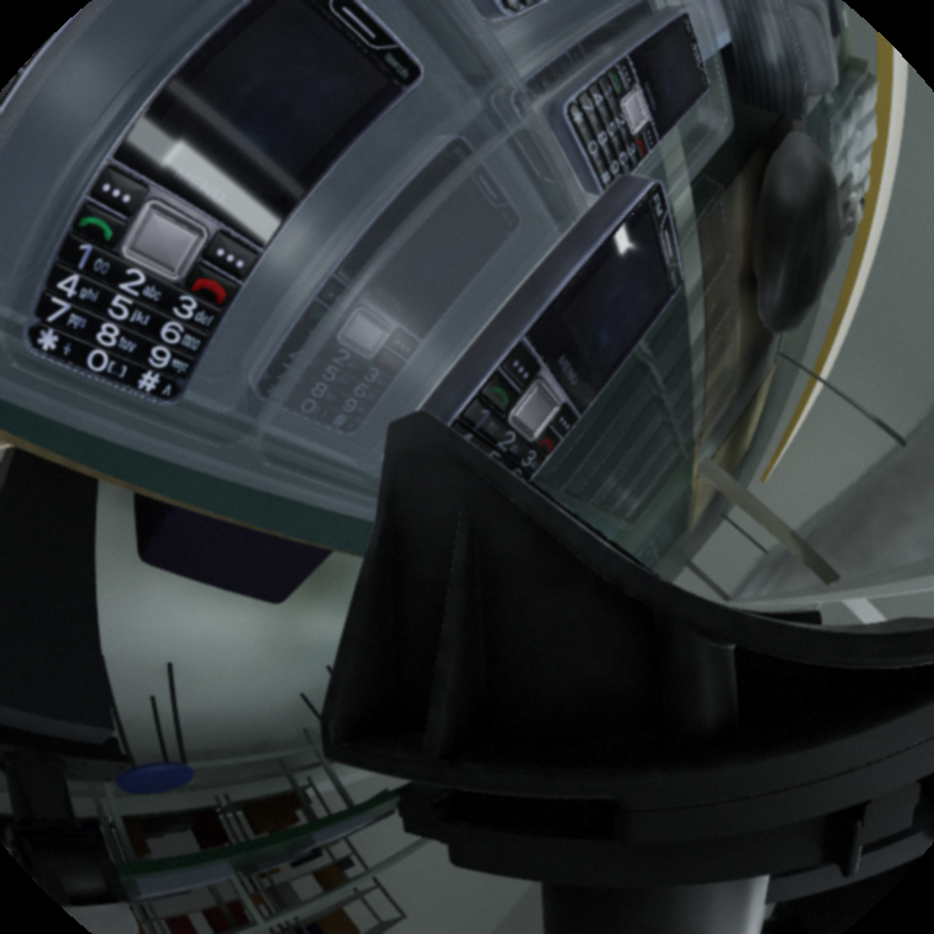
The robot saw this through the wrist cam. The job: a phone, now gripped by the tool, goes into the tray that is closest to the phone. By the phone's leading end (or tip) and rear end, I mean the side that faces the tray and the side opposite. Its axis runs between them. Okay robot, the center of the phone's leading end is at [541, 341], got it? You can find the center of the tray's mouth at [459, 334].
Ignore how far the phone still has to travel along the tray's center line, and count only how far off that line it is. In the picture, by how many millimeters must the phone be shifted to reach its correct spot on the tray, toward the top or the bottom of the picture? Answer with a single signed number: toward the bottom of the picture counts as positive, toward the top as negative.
+12 mm
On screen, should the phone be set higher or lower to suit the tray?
lower
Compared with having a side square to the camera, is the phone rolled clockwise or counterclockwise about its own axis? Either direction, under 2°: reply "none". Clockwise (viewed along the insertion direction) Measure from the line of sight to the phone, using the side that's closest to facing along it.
Clockwise
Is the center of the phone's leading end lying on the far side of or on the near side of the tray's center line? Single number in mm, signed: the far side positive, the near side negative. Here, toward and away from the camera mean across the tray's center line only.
3
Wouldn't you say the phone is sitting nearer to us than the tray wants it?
No
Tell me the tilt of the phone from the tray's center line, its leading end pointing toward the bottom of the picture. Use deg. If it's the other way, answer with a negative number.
1
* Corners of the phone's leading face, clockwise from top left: [620, 168], [652, 270], [466, 502], [373, 459]
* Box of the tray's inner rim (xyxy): [250, 118, 604, 508]
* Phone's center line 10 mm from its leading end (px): [565, 354]
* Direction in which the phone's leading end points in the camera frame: [-0.59, -0.56, 0.58]
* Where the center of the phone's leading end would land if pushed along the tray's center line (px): [482, 308]
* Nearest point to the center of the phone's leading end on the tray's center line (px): [515, 371]
